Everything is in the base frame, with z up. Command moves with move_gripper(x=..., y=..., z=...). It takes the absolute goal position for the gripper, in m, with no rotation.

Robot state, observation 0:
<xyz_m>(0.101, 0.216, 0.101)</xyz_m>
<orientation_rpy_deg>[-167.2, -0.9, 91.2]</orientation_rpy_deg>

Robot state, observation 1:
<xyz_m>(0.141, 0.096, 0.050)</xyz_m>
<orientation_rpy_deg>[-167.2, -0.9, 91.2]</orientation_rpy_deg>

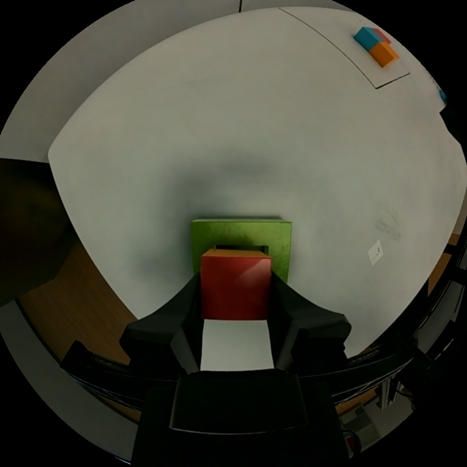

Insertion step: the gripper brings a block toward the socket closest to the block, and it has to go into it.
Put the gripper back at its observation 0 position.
move_gripper(x=0.101, y=0.216, z=0.101)
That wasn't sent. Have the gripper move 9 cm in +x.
move_gripper(x=0.231, y=0.096, z=0.050)
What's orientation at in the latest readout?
[-167.2, -0.9, 91.2]
